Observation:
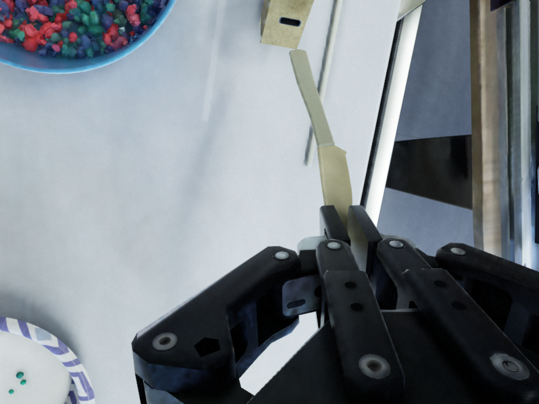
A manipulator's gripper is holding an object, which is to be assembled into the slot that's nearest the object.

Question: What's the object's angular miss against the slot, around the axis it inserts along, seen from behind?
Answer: 8 degrees counterclockwise
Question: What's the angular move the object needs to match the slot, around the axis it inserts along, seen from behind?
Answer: 8 degrees clockwise
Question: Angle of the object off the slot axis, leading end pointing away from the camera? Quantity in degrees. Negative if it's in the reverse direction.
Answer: 8
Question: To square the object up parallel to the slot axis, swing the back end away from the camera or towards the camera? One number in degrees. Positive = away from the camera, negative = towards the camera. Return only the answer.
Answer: 8
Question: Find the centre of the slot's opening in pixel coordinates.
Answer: (290, 21)
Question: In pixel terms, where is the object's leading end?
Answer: (297, 50)
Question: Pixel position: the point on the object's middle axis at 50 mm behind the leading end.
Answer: (309, 104)
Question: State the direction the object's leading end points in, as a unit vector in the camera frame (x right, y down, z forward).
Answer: [-0.10, -0.84, 0.53]
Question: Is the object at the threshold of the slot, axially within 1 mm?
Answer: No
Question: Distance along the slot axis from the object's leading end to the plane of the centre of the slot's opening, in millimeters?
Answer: 25.4 mm
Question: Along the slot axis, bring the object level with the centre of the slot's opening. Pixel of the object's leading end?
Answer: (296, 23)
